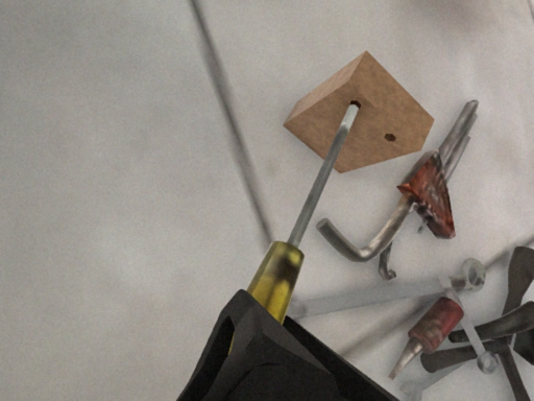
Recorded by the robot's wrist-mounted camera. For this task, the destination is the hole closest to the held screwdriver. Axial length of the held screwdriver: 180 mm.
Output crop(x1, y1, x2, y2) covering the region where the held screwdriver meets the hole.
crop(290, 60, 400, 170)
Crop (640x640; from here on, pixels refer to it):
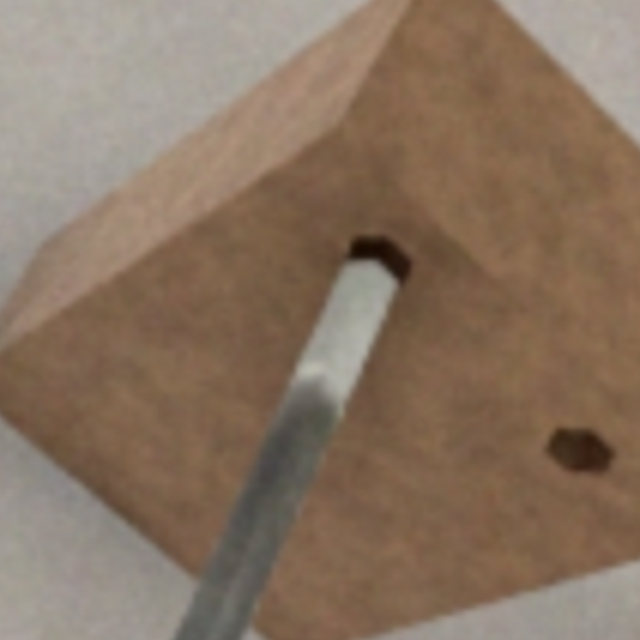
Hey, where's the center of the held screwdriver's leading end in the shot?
(367,282)
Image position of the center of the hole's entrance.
(377,261)
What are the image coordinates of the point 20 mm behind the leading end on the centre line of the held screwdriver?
(309,417)
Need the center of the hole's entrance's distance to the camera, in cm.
21.5 cm
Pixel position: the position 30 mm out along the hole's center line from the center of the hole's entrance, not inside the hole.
(253,484)
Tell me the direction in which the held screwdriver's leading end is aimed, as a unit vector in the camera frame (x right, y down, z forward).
[0.40, -0.78, 0.47]
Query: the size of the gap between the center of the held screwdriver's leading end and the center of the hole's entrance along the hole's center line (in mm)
3
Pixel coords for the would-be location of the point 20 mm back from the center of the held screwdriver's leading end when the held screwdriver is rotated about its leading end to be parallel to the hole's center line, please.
(286,429)
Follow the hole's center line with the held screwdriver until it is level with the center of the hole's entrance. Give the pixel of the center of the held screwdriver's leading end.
(379,261)
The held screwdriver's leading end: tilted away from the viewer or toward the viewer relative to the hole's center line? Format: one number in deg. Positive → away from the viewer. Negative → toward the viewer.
9
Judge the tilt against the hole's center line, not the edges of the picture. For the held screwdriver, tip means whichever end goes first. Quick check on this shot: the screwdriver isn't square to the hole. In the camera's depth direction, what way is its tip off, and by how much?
Away from the camera, 9°
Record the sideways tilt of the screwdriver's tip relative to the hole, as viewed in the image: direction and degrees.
Left, 4°
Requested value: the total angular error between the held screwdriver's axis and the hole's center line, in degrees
10
